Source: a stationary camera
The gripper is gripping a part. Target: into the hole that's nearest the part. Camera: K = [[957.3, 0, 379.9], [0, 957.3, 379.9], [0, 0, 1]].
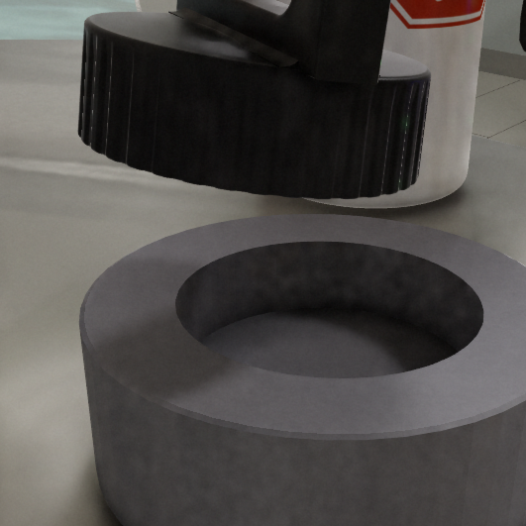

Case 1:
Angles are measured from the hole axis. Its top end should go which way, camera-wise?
Toward the camera.

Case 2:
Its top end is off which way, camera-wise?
Away from the camera.

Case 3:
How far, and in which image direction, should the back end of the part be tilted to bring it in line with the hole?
6° to the left

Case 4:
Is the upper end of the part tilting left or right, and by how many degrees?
Right, 6 degrees

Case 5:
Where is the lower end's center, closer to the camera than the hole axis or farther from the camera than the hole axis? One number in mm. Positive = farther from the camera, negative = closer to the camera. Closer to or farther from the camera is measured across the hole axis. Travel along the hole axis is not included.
-3

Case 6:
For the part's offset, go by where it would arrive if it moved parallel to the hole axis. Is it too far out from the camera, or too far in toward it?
Too far in toward the camera, 3 mm.
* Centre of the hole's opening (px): [331, 300]
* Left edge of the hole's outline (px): [175, 297]
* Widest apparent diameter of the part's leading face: 342 px
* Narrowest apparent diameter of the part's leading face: 75 px
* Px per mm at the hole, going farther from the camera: 1.9
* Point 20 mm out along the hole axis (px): [333, 219]
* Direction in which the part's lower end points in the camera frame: [-0.15, 0.90, 0.42]
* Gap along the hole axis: 35 mm
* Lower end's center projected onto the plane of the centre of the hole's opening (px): [254, 305]
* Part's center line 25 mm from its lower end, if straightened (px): [251, 26]
